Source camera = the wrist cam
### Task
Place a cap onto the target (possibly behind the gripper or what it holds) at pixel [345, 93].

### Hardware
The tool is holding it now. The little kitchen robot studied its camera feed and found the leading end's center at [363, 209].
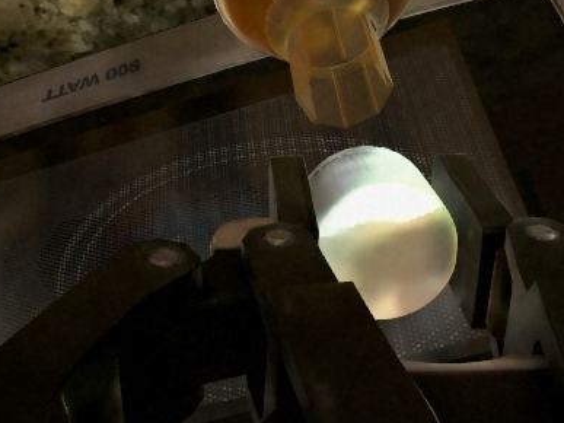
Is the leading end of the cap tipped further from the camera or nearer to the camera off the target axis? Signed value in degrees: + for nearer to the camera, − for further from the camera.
-27
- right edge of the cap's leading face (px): [430, 192]
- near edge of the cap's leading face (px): [346, 148]
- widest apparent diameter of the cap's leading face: 135 px
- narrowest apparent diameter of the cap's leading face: 123 px
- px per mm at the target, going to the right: 3.9
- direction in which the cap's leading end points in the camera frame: [-0.06, -0.34, 0.94]
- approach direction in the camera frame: [-0.11, -0.73, 0.68]
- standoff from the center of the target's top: 38.0 mm
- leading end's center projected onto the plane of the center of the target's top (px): [336, 95]
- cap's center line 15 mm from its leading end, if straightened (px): [376, 265]
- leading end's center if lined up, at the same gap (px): [373, 207]
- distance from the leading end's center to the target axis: 2.1 mm
